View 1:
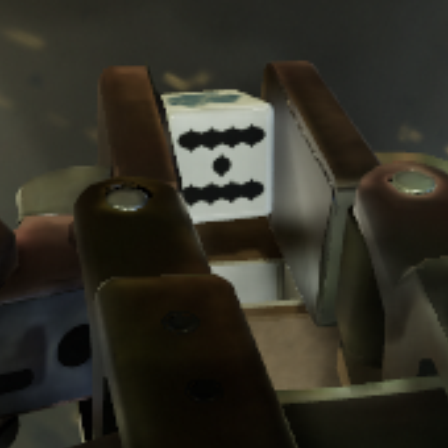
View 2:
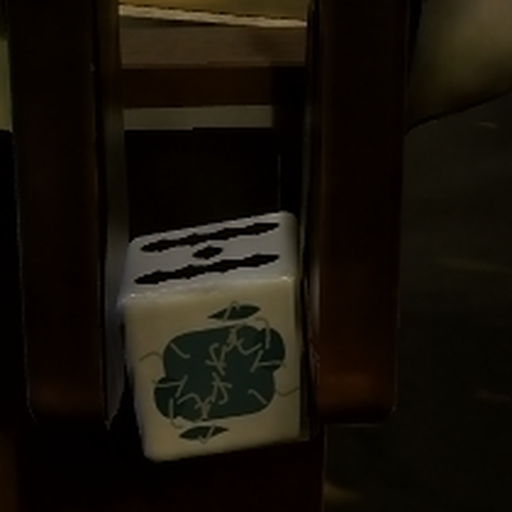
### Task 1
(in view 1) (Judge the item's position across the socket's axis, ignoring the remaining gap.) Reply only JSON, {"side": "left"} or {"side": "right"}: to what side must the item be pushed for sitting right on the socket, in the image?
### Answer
{"side": "right"}
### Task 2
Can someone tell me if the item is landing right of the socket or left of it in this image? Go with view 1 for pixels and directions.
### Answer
It's landing left of it.
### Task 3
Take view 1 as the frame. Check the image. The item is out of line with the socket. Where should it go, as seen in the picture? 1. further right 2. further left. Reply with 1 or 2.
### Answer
1
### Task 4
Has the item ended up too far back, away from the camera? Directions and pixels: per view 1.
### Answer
Yes
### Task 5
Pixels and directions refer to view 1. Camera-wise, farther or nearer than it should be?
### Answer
Farther
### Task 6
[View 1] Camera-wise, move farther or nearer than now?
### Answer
Nearer
